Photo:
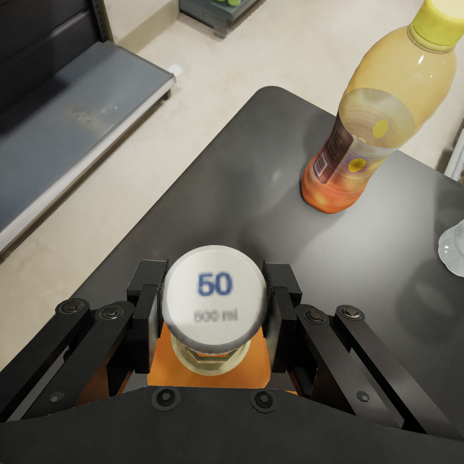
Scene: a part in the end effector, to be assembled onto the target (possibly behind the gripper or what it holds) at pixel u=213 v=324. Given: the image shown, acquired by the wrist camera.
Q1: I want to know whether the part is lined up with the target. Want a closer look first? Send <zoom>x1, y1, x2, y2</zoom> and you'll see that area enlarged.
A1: <zoom>150, 240, 330, 420</zoom>
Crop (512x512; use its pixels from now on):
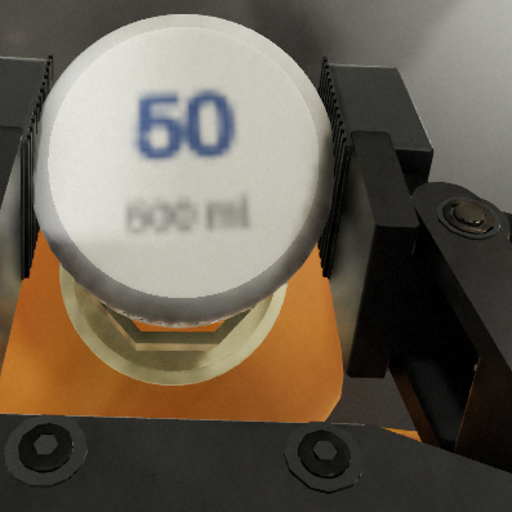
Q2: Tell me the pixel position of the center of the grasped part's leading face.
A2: (181, 187)
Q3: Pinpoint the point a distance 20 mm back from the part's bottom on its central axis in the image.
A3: (184, 156)
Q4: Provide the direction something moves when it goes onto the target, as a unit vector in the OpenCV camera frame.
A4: [-0.09, 0.41, 0.91]
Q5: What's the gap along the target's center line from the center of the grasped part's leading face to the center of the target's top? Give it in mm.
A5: Can't tell exactly from nearly end-on: about 0 to 13 mm. A side view would settle it.
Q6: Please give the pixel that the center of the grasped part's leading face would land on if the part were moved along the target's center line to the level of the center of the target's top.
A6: (179, 200)
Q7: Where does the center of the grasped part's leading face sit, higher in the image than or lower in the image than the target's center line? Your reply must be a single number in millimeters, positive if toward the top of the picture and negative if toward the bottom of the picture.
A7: 5.1
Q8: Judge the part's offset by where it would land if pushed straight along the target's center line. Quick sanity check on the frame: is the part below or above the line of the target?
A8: Above
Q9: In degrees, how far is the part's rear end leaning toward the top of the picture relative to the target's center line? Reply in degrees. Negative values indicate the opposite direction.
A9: -3
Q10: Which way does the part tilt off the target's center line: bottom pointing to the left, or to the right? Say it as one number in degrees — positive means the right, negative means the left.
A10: 1
